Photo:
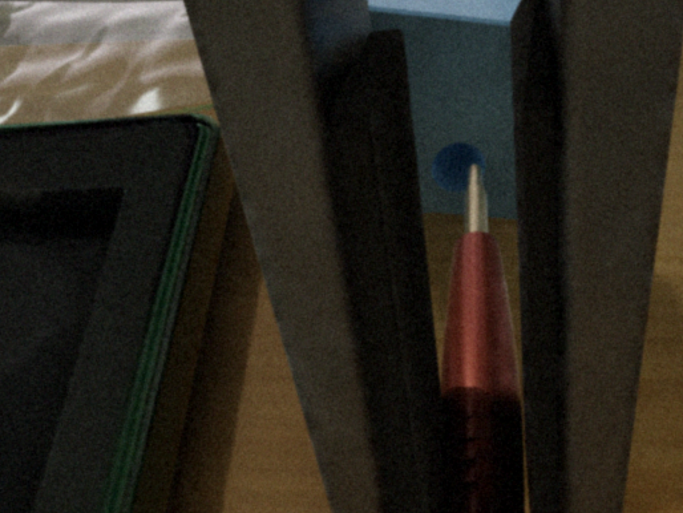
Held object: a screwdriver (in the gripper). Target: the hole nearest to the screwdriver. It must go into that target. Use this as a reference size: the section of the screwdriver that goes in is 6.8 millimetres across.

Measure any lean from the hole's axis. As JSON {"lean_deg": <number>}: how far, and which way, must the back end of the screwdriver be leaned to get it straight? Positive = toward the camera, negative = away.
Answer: {"lean_deg": 8.9}
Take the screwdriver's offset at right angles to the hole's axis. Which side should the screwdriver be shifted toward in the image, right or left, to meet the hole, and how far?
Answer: Left, 2.7 mm
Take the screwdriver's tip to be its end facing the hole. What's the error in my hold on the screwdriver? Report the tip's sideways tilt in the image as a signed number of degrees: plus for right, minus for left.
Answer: 7.0°
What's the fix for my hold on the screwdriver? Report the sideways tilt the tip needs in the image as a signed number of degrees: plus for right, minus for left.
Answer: -7.0°
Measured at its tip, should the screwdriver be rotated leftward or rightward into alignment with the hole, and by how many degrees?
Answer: Leftward, 7.0°
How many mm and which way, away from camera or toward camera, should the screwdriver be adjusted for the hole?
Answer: 3.2 mm away from the camera.
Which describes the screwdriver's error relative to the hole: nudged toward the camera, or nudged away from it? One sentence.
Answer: It's nudged toward the camera.
